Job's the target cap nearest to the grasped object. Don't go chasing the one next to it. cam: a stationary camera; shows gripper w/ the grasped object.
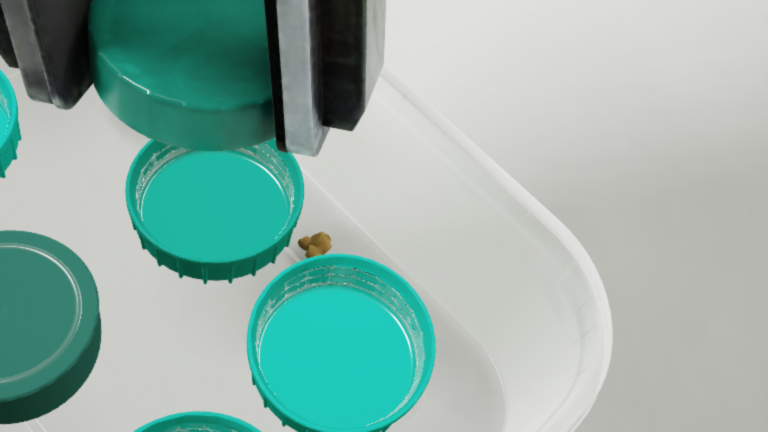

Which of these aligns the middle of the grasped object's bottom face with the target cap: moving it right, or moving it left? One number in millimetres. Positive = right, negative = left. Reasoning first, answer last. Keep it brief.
Bottom at (208, 64), target cap at (216, 186)
Gap along the axis ≈ 49.8 mm
Pushed straight on, it lands at (207, 208)
Its miss has a component of 9.4 px left
Scale that way ≈ 4.43 px/mm
Offset = 9.4 / 4.43 = 2.1 mm
Final answer: 2.1

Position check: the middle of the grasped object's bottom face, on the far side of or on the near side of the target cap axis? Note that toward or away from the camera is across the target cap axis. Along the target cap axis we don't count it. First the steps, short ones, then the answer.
Bottom at (208, 64), target cap at (216, 186)
Gap along the axis ≈ 49.8 mm
Pushed straight on, it lands at (207, 208)
Its miss has a component of 21.8 px to the near side
Scale that way ≈ 3.68 px/mm
Offset = 21.8 / 3.68 = 5.9 mm
Final answer: near side

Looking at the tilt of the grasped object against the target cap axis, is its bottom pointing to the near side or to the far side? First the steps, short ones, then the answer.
If it were straight, the grasped object would be seen about 41° from end-on
It's seen about 45° from end-on
Its rear end leans 45 - 41 = 4° to the far side, so its bottom points to the near side
Final answer: near side

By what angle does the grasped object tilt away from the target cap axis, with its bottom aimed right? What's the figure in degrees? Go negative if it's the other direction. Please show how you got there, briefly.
Bottom at (208, 64)
10 mm back along its center line: (210, 22)
If it were straight, that would be at (209, 25)
The difference has a component of 1.5 px right
At about 5.9 px/mm, that's 1.5 / 5.9 = 0.3 mm
Its rear end leans asin(0.3 / 10) = 2° that way, so its bottom points left
Final answer: -2
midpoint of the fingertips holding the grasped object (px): (197, 98)
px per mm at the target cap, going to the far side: 3.6
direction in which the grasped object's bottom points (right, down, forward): [-0.19, 0.59, 0.79]
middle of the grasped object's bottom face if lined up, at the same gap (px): (220, 40)
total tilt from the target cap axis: 5 deg
